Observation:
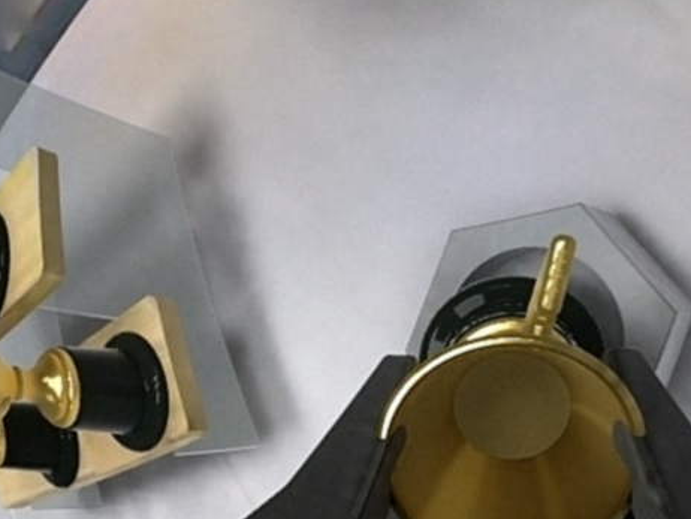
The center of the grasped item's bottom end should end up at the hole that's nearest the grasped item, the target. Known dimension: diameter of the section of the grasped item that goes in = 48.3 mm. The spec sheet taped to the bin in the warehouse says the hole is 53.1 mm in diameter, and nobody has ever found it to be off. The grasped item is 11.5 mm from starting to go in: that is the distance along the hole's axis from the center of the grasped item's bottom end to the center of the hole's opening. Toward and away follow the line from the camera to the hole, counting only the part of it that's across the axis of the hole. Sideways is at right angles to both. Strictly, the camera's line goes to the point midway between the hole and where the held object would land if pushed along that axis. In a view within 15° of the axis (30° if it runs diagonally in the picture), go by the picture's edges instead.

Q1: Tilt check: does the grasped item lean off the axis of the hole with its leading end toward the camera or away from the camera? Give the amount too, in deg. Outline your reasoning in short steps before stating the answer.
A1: Leading end at [512, 364]
50 mm back along its center line: [512, 396]
If it were straight, that would be at [402, 385]
The difference has a component of 93.6 px toward the camera
At about 4.65 px/mm, that's 93.6 / 4.65 = 20.1 mm
Its tail end leans asin(20.1 / 50) = 24° that way, so its leading end points away from the camera
=> away, 24 degrees
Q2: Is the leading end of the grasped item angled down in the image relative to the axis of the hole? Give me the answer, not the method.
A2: no
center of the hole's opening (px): [529, 338]
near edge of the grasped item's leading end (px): [603, 340]
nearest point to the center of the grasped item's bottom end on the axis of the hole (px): [512, 341]
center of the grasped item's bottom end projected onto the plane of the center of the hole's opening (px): [530, 360]
